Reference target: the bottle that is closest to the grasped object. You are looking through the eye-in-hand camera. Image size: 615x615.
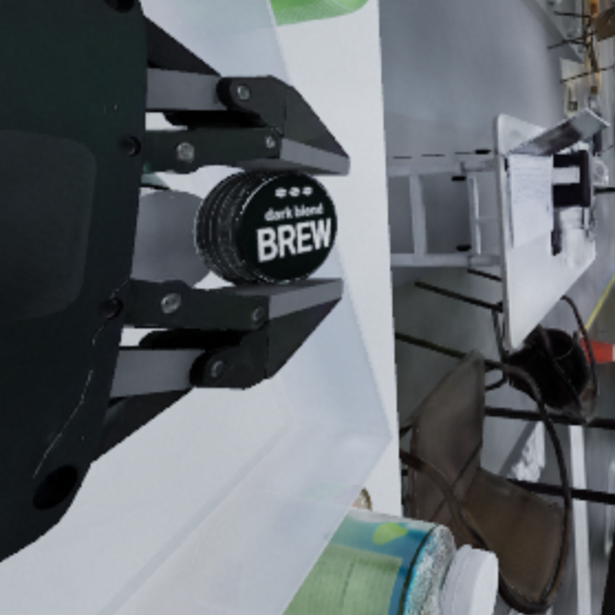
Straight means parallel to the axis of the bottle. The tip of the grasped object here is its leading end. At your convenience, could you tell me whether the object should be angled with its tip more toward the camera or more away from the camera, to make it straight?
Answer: Toward

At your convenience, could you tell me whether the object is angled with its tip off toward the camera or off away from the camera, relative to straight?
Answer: Away

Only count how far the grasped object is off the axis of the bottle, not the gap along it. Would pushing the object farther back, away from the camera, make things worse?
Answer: Yes

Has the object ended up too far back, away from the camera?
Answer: Yes

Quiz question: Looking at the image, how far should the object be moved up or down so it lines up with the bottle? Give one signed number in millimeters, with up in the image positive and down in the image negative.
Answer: -4.6 mm

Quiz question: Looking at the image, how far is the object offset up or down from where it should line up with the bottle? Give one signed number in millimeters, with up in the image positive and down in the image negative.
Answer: +4.6 mm
